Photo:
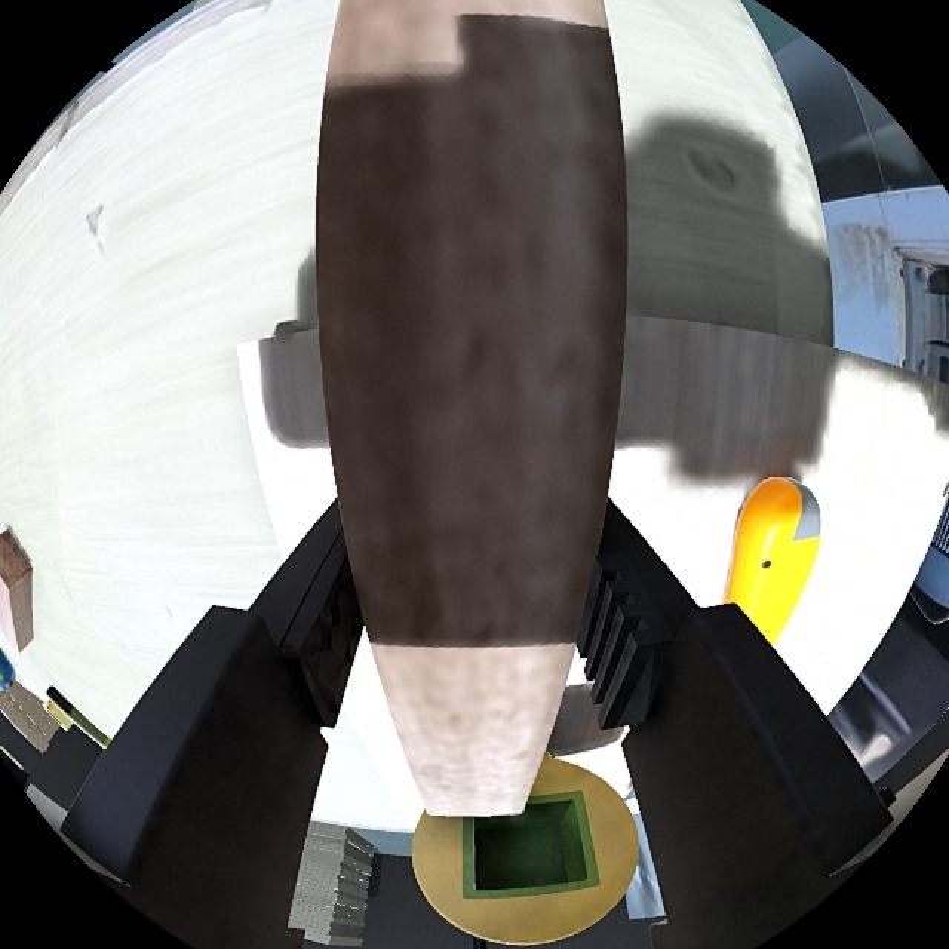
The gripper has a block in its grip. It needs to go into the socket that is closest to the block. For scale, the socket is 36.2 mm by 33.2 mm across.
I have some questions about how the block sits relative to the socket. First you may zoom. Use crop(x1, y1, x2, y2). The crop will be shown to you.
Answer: crop(320, 530, 730, 940)
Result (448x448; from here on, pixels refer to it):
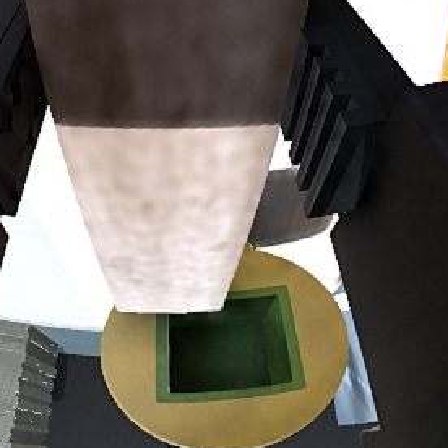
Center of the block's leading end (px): [168, 274]
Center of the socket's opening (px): [227, 344]
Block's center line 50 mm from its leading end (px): [168, 202]
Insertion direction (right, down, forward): [0.02, 0.93, 0.37]
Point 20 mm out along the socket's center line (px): [234, 330]
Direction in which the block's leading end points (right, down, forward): [0.00, 0.92, 0.40]
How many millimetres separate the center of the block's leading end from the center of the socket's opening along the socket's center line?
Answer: Unclear from nearly end-on: probably 5 to 21 mm. A side view would settle it.
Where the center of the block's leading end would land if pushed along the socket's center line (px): [169, 284]
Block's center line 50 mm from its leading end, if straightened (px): [165, 196]
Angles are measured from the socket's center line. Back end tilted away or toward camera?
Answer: toward
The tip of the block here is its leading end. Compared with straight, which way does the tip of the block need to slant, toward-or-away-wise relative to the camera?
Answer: Toward the camera
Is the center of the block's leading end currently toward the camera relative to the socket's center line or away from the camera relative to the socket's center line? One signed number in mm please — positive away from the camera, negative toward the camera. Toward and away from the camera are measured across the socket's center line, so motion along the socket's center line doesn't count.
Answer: 21
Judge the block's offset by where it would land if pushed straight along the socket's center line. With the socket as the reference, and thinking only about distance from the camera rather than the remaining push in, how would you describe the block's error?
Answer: Further from the camera than the target
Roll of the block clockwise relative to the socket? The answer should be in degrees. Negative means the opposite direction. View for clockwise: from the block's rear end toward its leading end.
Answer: 0
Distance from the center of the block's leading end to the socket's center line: 29 mm
